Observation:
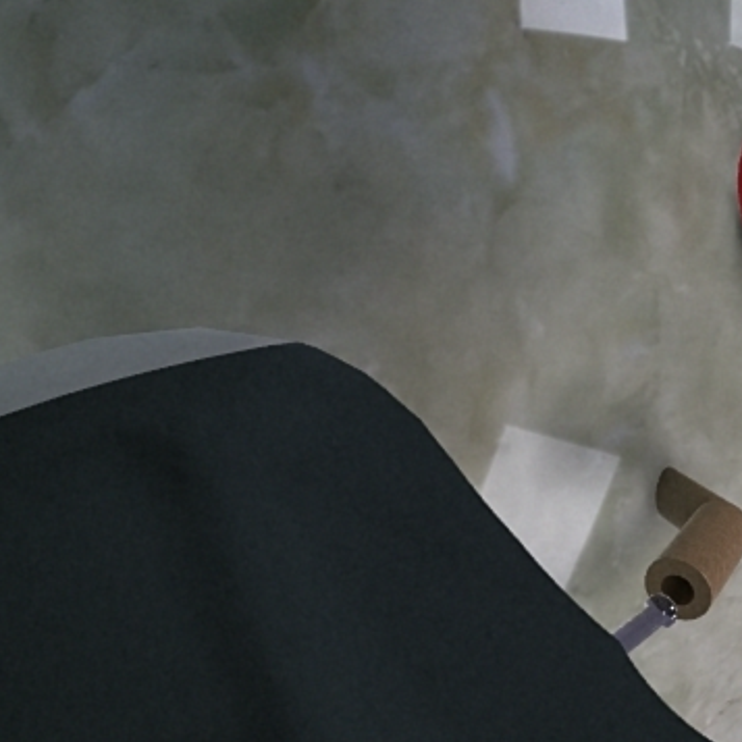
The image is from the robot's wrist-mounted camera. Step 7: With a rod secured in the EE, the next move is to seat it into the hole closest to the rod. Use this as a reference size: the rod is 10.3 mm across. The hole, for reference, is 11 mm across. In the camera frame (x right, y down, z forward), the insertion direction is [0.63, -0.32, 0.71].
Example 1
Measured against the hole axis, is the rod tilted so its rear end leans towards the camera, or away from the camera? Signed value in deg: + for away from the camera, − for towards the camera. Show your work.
Leading end at (664, 607)
10 mm back along its center line: (642, 625)
If it were straight, that would be at (648, 628)
The difference has a component of 1.5 px away from the camera
At about 2.57 px/mm, that's 1.5 / 2.57 = 0.6 mm
Its rear end leans asin(0.6 / 10) = 3° that way, so its leading end points towards the camera
Answer: 3
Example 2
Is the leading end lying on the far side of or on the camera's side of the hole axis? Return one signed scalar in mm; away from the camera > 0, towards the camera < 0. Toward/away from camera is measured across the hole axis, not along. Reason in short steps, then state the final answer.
Leading end at (664, 607), hole at (677, 590)
Gap along the axis ≈ 11.9 mm
Pushed straight in, it lands at (682, 585)
Its miss has a component of 7.1 px towards the camera
Scale that way ≈ 2.54 px/mm
Offset = 7.1 / 2.54 = 2.8 mm
Answer: -2.8
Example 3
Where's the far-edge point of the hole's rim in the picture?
(669, 601)
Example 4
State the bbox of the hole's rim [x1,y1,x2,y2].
[660, 574, 694, 605]
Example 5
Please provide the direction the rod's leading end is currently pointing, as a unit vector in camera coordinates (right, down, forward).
[0.76, -0.27, 0.59]
